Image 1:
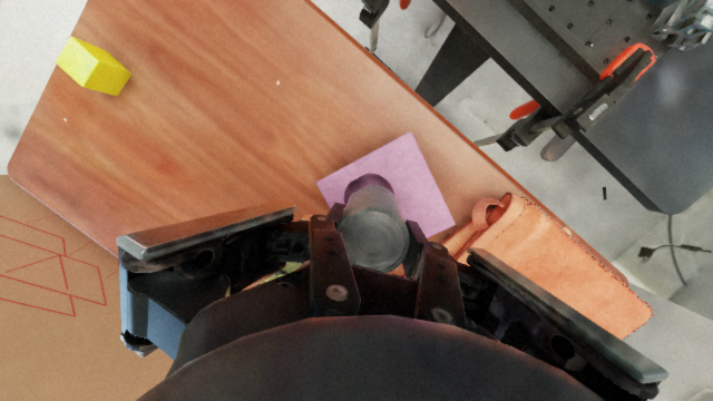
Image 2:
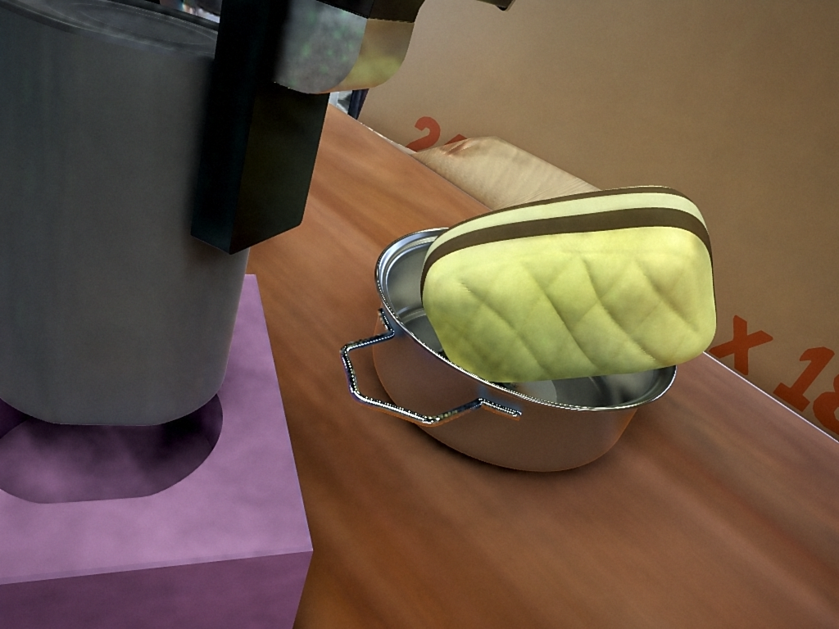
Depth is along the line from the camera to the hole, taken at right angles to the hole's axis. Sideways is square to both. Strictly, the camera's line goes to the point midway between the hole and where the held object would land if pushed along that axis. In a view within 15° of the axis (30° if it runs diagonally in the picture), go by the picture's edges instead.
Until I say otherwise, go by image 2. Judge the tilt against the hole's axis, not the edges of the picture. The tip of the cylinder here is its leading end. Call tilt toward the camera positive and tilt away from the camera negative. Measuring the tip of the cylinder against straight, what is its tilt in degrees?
+5°

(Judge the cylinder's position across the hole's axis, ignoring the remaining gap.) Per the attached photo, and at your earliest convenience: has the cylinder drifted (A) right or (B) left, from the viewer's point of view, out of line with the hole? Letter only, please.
A

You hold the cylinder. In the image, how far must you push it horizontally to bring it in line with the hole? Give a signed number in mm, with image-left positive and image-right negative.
+1.5 mm

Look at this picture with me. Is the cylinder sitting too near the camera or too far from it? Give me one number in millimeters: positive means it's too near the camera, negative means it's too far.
-7.9 mm

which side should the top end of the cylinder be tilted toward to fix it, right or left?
left

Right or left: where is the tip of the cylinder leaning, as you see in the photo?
left
